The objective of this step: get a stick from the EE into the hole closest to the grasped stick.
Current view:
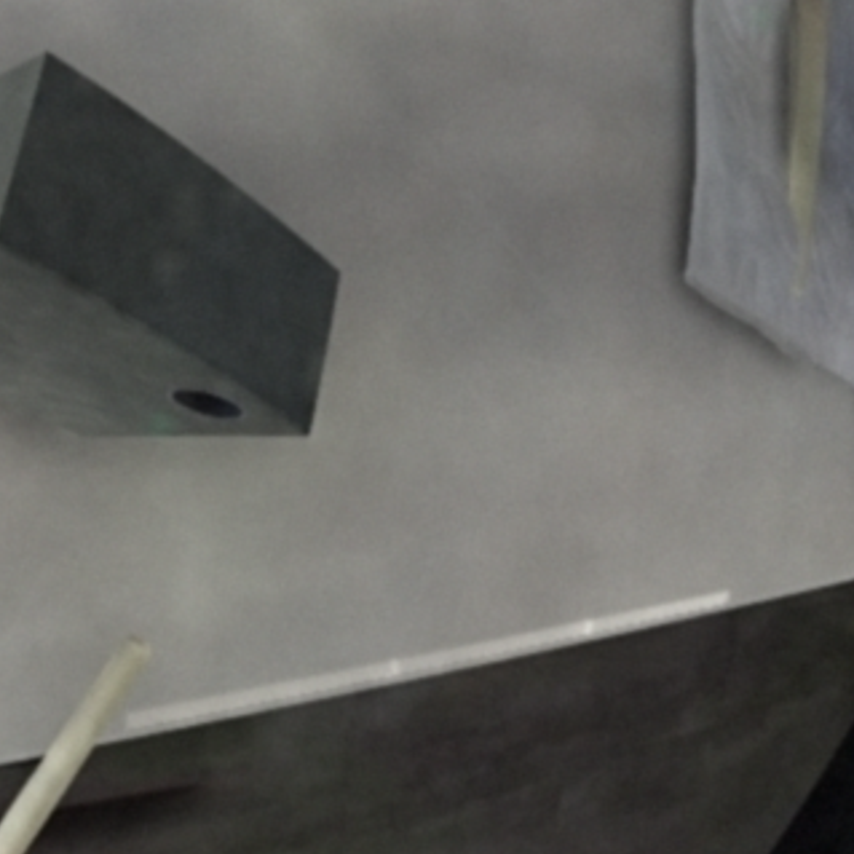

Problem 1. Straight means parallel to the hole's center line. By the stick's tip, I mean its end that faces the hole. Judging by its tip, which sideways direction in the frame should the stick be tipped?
Left
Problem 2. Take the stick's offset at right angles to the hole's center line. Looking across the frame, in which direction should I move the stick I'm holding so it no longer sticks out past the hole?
To the right.
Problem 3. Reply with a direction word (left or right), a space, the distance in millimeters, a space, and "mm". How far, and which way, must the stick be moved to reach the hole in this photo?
right 0.7 mm
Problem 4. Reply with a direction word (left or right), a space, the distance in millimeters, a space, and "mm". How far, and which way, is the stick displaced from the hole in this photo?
left 0.7 mm
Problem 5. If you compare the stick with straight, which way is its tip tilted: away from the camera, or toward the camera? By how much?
Toward the camera, 8 degrees
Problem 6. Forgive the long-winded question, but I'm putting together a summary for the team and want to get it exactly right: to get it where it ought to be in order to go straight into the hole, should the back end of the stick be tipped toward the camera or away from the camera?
Toward
